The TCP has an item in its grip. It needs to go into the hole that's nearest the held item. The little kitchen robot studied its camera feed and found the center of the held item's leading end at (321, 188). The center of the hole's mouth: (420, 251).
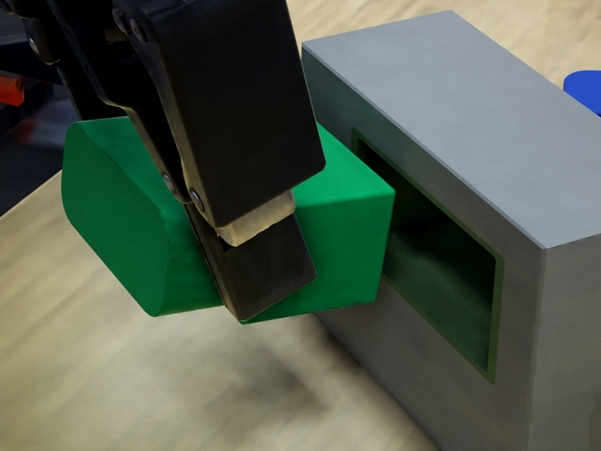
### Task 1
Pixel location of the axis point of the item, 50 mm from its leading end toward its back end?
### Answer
(143, 212)

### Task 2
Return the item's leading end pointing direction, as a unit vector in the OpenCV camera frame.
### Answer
[0.86, -0.13, 0.49]

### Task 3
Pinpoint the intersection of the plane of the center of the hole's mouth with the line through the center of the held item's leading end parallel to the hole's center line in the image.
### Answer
(352, 180)

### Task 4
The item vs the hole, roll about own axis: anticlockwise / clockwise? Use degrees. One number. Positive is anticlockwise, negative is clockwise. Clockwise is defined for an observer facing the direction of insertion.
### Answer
-1

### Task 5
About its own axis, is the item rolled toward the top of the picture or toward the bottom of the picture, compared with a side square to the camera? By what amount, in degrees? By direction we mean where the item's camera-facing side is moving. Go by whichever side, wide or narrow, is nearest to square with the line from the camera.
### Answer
Down, 31°

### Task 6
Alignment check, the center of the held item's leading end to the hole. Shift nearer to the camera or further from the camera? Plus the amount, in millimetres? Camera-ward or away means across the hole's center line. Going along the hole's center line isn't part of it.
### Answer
Nearer, 26.2 mm

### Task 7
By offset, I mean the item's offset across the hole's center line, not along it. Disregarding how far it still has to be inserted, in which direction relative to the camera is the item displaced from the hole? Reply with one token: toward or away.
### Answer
away

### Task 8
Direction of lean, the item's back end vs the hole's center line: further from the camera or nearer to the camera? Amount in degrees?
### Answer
Nearer, 6°

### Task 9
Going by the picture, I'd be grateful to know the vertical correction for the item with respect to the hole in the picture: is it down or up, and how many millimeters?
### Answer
Down, 21.3 mm

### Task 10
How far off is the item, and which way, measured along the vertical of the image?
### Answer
21.3 mm toward the top

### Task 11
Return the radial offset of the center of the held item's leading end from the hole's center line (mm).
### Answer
33.8 mm
